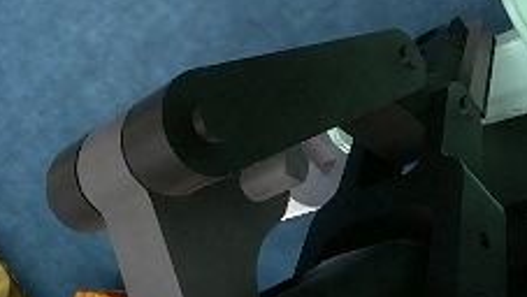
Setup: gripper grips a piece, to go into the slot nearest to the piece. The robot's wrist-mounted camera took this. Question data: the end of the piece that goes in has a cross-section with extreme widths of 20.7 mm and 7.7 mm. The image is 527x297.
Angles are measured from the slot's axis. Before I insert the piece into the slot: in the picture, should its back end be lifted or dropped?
Lifted
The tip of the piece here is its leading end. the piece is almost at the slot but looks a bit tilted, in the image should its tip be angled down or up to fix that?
its tip should be angled down.
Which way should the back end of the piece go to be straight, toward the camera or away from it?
Toward the camera, by 7°.
